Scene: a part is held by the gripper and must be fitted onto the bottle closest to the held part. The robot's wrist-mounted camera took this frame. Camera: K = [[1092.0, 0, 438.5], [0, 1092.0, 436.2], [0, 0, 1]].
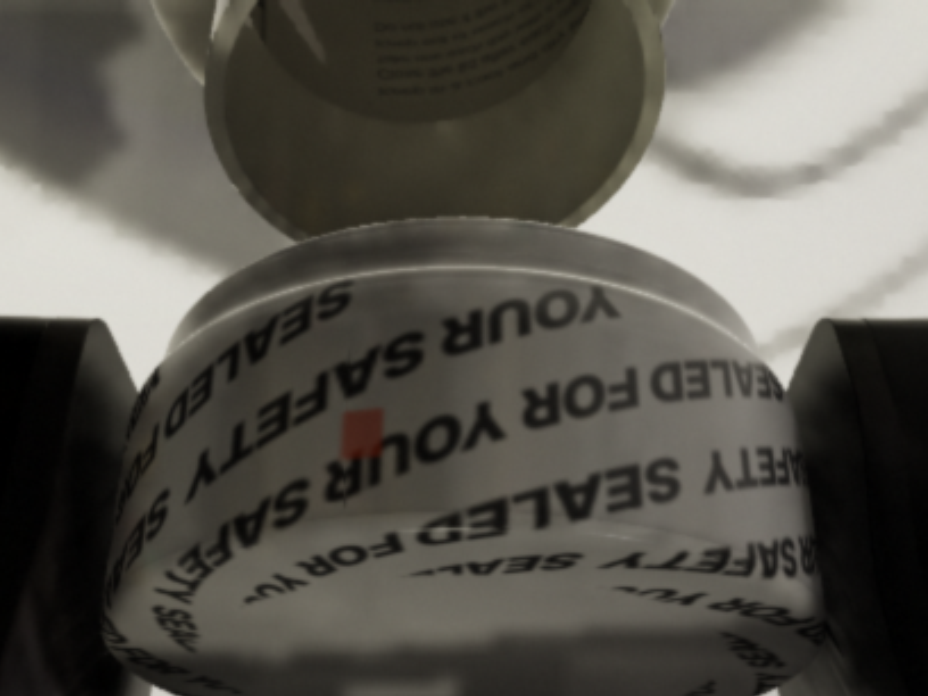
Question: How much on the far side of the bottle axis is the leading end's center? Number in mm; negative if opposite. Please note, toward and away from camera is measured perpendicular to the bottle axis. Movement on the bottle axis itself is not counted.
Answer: +5
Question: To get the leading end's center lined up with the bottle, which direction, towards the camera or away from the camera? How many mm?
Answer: 5 mm towards
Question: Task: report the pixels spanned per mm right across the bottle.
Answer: 14.0
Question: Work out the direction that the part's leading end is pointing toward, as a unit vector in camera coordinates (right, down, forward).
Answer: [0.01, -0.89, 0.46]
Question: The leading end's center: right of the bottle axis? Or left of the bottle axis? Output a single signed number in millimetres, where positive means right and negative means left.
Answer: -1
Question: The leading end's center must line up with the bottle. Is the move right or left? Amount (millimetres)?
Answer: 1 mm right
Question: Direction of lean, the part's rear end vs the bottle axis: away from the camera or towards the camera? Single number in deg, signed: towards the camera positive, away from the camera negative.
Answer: -6
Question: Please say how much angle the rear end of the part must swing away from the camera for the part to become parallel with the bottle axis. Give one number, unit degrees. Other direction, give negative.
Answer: -6
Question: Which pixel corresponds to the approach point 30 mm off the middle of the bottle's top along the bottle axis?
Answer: [479, 470]
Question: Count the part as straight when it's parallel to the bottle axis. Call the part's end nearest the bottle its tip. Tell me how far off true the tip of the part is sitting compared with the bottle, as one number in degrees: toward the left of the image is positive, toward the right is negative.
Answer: -6°
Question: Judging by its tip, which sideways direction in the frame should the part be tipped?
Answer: Left
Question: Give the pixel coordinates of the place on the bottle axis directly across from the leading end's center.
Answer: [465, 354]
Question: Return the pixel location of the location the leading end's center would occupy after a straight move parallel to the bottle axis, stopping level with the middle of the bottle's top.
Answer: [435, 167]
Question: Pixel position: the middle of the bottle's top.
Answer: [437, 117]
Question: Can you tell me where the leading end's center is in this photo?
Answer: [461, 399]
